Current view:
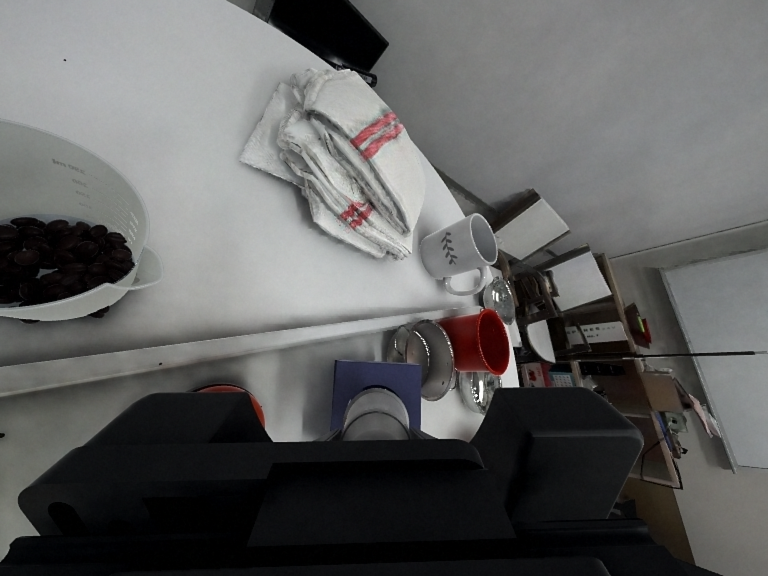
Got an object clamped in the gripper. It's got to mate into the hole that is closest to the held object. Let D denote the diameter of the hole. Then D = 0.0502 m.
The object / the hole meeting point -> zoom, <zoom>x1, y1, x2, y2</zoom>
<zoom>300, 340, 460, 500</zoom>
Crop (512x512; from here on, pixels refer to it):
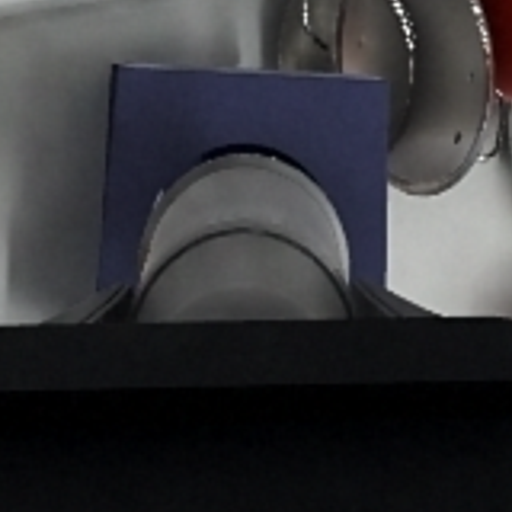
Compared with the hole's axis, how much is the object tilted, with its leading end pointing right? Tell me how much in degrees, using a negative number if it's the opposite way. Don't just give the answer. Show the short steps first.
Leading end at [243, 264]
30 mm back along its center line: [243, 310]
If it were straight, that would be at [244, 307]
The difference has a component of 1.4 px left
At about 5.43 px/mm, that's 1.4 / 5.43 = 0.3 mm
Its rear end leans asin(0.3 / 30) = 1° that way, so its leading end points right
=> 1
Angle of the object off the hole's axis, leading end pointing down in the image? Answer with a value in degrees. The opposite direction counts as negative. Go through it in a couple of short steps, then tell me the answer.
Leading end at [243, 264]
30 mm back along its center line: [243, 310]
If it were straight, that would be at [244, 307]
The difference has a component of 2.9 px down in the image
At about 6.05 px/mm, that's 2.9 / 6.05 = 0.5 mm
Its rear end leans asin(0.5 / 30) = 1° that way, so its leading end points up in the image
=> -1
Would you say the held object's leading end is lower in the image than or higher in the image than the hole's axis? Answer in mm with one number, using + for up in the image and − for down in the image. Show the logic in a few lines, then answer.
Leading end at [243, 264], hole at [242, 246]
Gap along the axis ≈ 32.4 mm
Pushed straight in, it lands at [243, 231]
Its miss has a component of 15.6 px up in the image
Scale that way ≈ 4.23 px/mm
Offset = 15.6 / 4.23 = 3.7 mm
=> 3.7
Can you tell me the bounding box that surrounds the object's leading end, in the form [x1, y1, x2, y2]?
[138, 153, 347, 382]
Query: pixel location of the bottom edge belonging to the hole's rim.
[241, 356]
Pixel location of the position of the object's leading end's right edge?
[348, 263]
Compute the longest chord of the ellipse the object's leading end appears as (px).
230 px
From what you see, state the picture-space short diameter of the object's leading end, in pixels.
208 px
